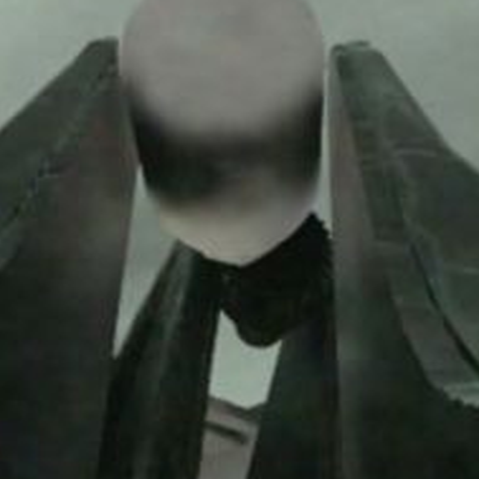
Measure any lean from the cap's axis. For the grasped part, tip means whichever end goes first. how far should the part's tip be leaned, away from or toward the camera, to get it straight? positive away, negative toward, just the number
-7°
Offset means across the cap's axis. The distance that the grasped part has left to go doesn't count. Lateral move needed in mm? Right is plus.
5.3 mm
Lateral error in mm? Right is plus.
-5.3 mm
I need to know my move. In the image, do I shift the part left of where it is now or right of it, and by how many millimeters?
Right of it, 5.3 mm
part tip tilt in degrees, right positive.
5
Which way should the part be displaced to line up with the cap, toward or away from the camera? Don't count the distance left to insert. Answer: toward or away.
away
